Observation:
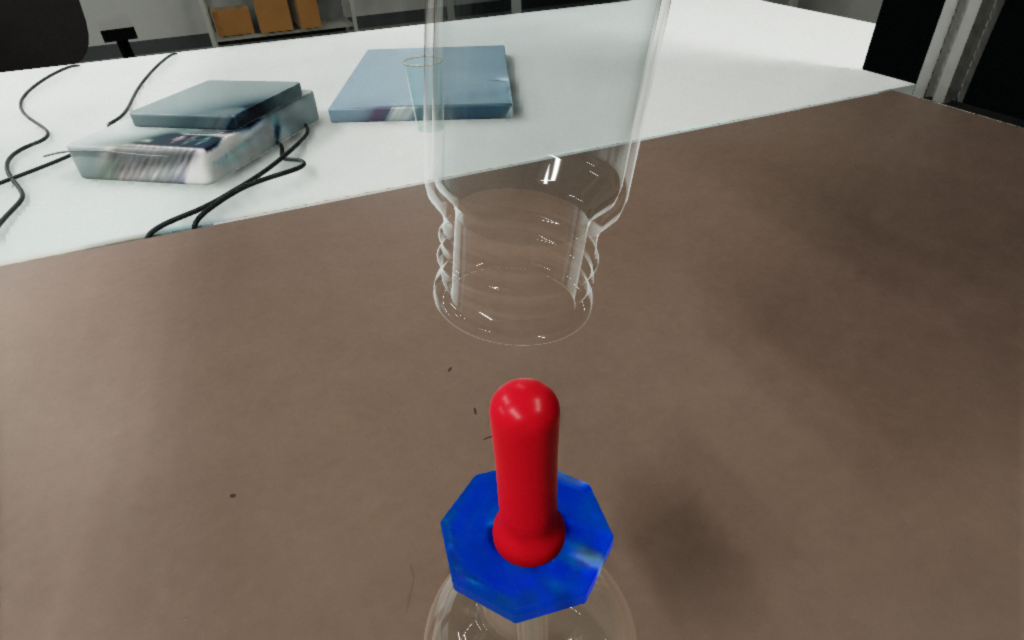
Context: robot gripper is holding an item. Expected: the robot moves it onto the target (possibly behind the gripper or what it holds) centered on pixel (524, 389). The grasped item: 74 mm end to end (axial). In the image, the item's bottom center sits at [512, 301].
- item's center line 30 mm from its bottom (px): [536, 92]
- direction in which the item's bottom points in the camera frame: [-0.09, 0.82, 0.57]
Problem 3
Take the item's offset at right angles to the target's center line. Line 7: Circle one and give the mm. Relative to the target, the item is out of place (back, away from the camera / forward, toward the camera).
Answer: Forward, toward the camera, 3.6 mm
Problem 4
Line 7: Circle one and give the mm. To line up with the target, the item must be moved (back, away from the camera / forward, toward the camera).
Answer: Back, away from the camera, 3.6 mm
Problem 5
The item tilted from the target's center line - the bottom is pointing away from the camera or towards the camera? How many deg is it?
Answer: towards, 2°
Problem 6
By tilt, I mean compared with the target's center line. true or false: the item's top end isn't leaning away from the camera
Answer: false
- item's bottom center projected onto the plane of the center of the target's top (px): [517, 404]
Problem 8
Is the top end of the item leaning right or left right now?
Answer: Right
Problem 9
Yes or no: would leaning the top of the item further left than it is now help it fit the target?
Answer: yes
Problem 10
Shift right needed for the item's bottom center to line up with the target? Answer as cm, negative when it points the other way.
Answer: 0.13
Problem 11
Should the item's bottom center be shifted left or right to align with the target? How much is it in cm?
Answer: right, 0.13 cm
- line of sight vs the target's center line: 47°
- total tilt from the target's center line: 8°
